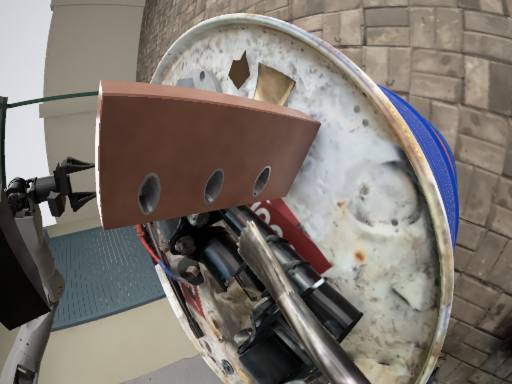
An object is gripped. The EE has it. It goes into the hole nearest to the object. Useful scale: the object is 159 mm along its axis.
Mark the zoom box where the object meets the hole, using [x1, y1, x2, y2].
[110, 114, 380, 384]
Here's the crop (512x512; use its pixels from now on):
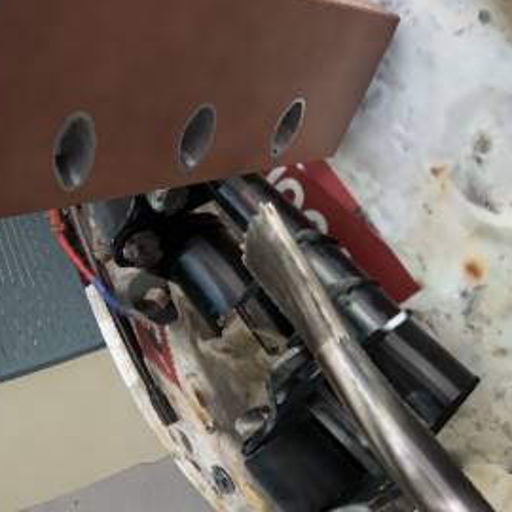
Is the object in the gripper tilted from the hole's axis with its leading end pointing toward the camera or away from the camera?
Away
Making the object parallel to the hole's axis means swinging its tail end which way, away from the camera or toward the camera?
Away
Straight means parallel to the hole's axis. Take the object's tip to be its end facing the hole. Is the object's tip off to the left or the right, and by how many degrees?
The right, 5.6°
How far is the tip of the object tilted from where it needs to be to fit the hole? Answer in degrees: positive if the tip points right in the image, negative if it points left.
+5.6°
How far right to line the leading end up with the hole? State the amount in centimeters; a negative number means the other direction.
0.31
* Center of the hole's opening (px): x=196, y=139
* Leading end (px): x=255, y=231
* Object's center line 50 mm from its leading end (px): x=398, y=440
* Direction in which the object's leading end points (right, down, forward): [-0.45, -0.53, 0.71]
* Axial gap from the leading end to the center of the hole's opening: 3.02 cm
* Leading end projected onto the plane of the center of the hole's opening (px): x=185, y=145
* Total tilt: 13.1°
